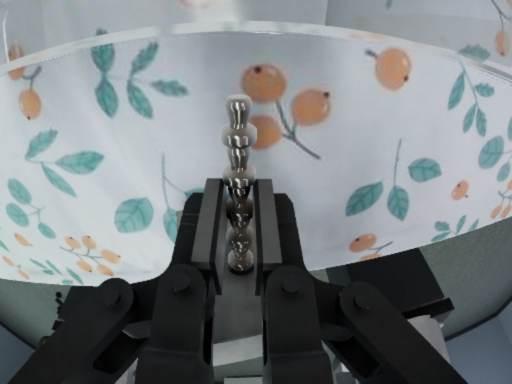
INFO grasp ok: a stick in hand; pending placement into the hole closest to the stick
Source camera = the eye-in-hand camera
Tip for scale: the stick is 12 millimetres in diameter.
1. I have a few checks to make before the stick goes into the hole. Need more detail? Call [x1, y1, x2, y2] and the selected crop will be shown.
[170, 180, 290, 300]
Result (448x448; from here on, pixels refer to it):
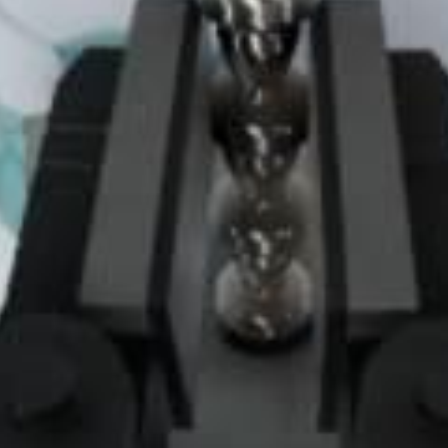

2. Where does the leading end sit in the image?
[264, 308]

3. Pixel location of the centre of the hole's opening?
[265, 313]

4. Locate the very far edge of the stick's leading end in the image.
[263, 273]

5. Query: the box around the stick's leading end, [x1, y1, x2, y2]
[219, 273, 310, 344]

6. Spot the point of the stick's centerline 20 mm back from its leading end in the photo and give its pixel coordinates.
[261, 202]

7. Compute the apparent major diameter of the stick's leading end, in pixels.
91

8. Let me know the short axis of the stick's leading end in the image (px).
71

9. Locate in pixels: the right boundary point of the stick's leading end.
[310, 307]

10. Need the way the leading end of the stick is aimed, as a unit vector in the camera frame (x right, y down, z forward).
[-0.03, 0.81, 0.59]

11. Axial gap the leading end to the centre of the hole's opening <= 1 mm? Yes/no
no

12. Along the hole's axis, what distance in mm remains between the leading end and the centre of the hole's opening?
3.1 mm

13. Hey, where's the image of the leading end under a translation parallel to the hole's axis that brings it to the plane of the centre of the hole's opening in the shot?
[265, 322]

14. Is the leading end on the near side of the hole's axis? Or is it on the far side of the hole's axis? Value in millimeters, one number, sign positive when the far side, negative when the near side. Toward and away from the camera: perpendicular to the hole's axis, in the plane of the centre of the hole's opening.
-1.5

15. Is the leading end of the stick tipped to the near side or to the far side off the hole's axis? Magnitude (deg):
0.8 deg to the far side
